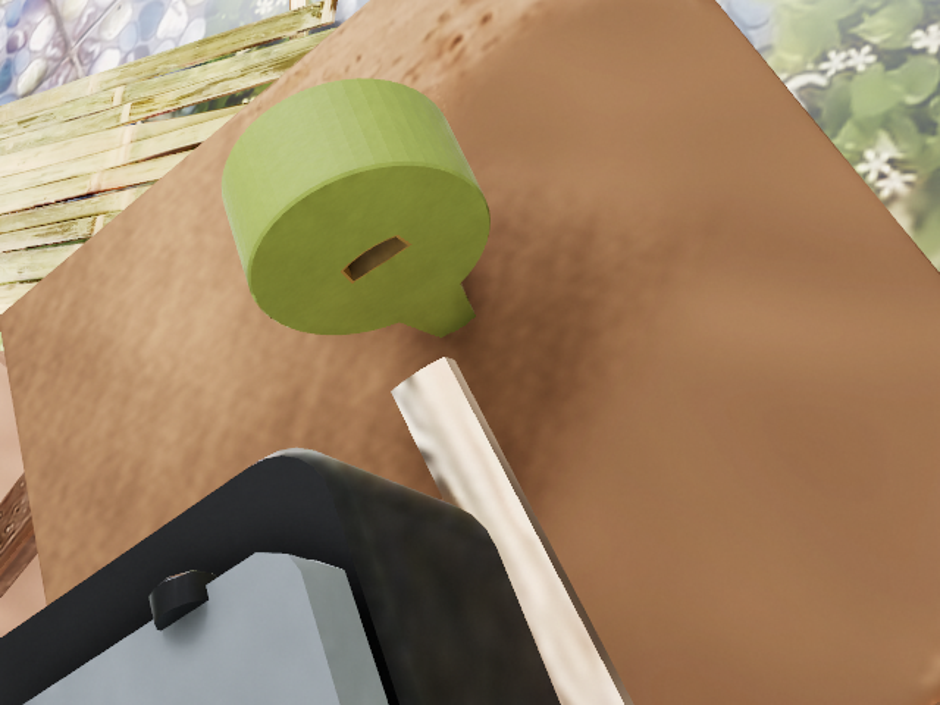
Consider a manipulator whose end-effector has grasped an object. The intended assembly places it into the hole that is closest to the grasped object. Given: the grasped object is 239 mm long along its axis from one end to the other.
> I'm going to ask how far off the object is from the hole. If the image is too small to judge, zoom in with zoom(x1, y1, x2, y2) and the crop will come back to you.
zoom(140, 100, 640, 600)
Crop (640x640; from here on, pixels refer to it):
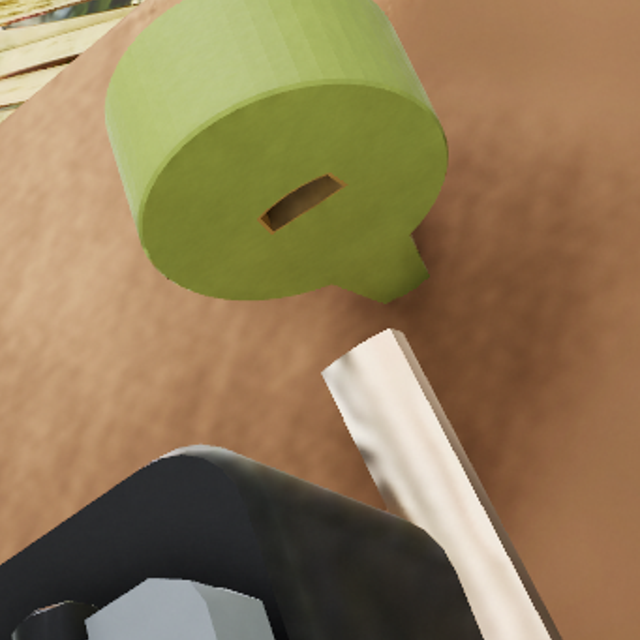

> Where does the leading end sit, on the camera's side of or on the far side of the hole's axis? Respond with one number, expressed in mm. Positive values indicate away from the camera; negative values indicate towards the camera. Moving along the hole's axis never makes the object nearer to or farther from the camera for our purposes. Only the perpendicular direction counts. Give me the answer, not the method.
-0.1

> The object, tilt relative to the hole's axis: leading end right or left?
Left

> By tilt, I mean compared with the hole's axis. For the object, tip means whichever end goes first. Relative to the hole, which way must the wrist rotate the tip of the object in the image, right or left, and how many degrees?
Right, 5 degrees

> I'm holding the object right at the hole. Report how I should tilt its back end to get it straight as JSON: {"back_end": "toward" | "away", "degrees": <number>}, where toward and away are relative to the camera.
{"back_end": "toward", "degrees": 9}

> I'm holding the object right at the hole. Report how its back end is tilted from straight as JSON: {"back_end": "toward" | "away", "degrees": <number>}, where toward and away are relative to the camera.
{"back_end": "away", "degrees": 9}

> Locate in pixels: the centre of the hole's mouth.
[299, 201]

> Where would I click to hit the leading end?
[359, 352]

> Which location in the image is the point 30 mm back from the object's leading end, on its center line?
[450, 533]

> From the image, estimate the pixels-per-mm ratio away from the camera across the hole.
3.9

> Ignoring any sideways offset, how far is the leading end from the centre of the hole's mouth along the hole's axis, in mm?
29.9 mm

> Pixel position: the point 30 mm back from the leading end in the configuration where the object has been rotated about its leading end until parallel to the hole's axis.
[430, 531]

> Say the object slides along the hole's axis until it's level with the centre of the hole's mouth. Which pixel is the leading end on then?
[299, 200]
